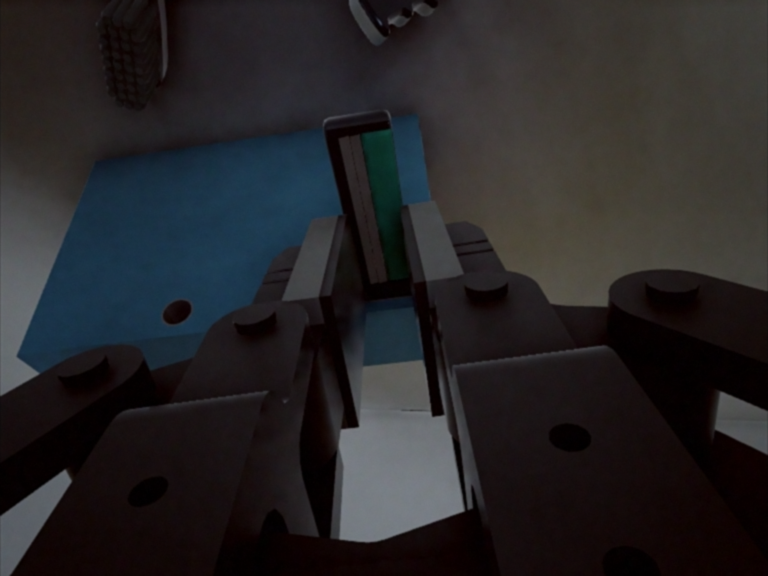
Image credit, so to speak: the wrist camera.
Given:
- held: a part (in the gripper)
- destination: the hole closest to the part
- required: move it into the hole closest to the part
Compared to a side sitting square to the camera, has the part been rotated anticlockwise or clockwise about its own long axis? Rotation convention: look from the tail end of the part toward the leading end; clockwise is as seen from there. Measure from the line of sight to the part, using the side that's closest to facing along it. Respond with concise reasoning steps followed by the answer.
Across its leading end, its midline runs from (361, 285) to (413, 278)
Square to the camera, that would run from (361, 287) to (412, 277)
So it's rolled about 4° clockwise
Answer: Clockwise

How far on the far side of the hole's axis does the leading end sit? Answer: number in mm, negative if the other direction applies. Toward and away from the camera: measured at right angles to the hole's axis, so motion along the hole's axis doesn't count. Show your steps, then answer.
Leading end at (387, 282), hole at (387, 286)
Gap along the axis ≈ 1.0 mm
Pushed straight in, it lands at (387, 284)
Its miss has a component of 1.3 px further from the camera
Scale that way ≈ 3.69 px/mm
Offset = 1.3 / 3.69 = 0.4 mm
Answer: 0.4

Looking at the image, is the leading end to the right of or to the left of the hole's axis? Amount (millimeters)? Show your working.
Leading end at (387, 282), hole at (387, 286)
Gap along the axis ≈ 1.0 mm
Pushed straight in, it lands at (387, 284)
Its miss has a component of 0.5 px to the right
Scale that way ≈ 4.64 px/mm
Offset = 0.5 / 4.64 = 0.1 mm
Answer: 0.1 mm right

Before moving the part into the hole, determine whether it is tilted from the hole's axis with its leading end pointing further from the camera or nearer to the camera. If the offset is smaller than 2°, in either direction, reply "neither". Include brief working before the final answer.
If it were straight, the part would be seen about 38° from end-on
It's seen about 45° from end-on
Its tail end leans 45 - 38 = 7° further from the camera, so its leading end points nearer to the camera
Answer: Nearer
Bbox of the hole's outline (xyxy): [357, 271, 417, 300]
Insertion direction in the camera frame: [0.13, 0.59, 0.80]
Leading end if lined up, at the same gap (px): (386, 283)
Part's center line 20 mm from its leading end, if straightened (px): (373, 217)
